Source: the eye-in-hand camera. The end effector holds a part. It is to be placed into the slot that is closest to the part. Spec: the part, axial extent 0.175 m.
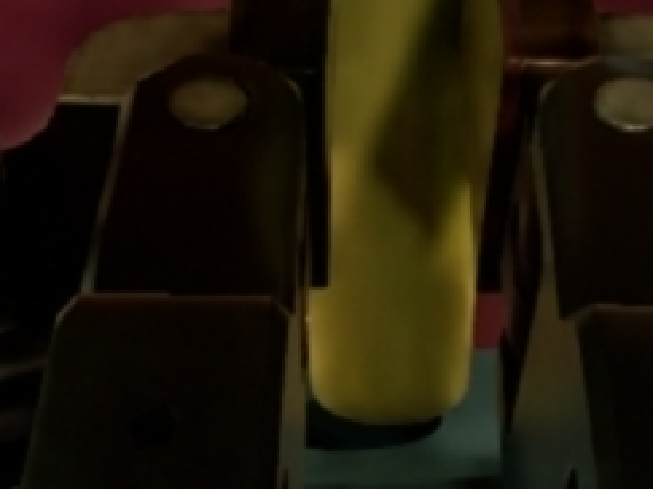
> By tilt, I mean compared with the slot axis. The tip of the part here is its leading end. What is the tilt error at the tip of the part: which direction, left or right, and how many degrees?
Left, 5°

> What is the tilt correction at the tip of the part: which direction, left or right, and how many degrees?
Right, 5°

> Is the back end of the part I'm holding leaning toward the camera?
Yes.

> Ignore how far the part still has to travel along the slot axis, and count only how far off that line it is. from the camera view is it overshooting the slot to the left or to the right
to the right

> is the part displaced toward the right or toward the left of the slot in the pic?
toward the right

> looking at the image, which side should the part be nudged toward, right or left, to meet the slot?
left
